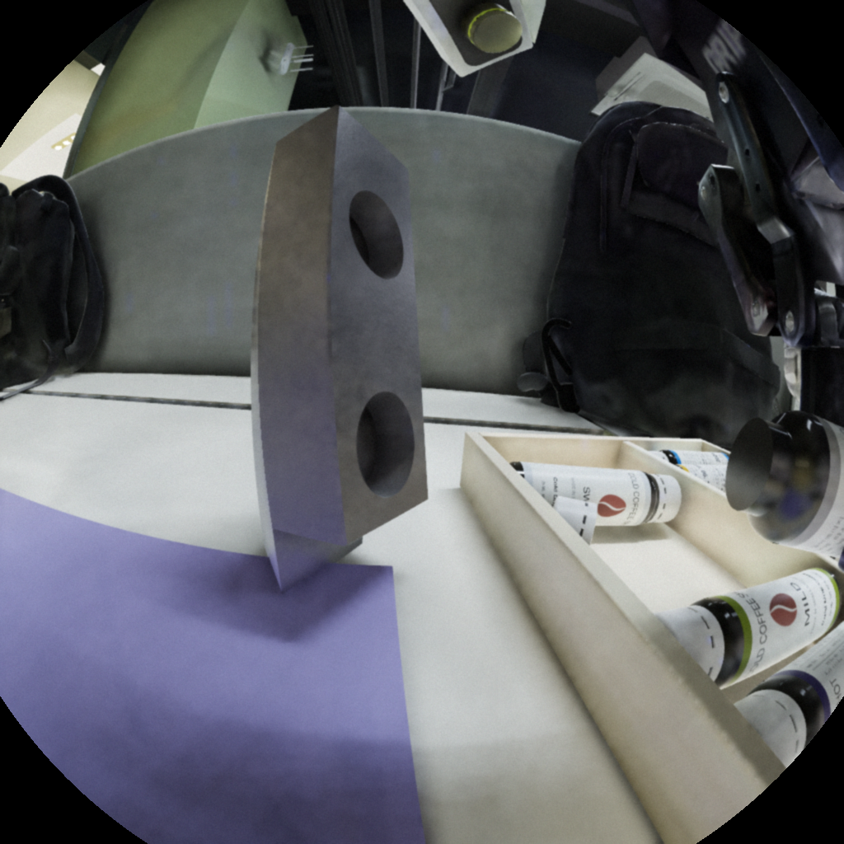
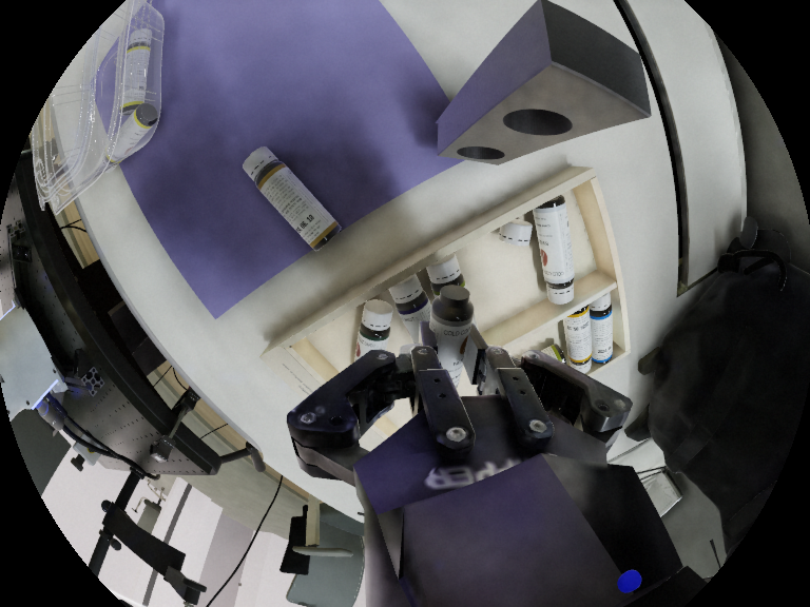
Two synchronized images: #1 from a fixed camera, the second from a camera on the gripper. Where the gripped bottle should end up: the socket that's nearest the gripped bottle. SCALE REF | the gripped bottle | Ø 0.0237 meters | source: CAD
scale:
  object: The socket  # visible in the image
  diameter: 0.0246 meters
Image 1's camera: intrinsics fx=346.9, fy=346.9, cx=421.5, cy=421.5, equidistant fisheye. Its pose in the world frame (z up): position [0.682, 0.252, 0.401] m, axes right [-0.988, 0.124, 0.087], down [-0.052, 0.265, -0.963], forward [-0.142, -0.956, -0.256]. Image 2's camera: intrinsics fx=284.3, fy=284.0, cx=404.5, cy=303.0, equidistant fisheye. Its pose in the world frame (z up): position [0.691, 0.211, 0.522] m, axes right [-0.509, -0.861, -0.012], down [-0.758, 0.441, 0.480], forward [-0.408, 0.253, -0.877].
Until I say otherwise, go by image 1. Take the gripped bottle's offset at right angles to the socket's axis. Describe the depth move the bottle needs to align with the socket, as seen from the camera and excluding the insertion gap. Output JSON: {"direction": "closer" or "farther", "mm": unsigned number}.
{"direction": "farther", "mm": 6.9}

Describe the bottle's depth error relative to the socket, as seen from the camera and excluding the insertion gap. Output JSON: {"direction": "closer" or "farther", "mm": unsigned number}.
{"direction": "closer", "mm": 6.9}

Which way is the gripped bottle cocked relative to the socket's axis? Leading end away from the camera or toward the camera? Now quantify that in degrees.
toward, 6°

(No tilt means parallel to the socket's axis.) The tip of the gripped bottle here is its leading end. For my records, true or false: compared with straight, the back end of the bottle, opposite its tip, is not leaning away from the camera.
False
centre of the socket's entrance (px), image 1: [389, 444]
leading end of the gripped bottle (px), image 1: [747, 464]
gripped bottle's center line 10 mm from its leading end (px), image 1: [785, 476]
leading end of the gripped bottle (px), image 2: [455, 292]
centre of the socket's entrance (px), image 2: [480, 153]
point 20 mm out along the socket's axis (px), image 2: [479, 191]
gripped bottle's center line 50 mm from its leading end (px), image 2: [444, 361]
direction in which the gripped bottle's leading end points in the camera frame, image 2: [0.03, -0.85, -0.53]
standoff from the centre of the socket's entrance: 73.4 mm
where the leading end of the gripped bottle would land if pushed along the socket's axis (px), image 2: [464, 153]
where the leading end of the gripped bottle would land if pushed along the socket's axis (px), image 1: [371, 467]
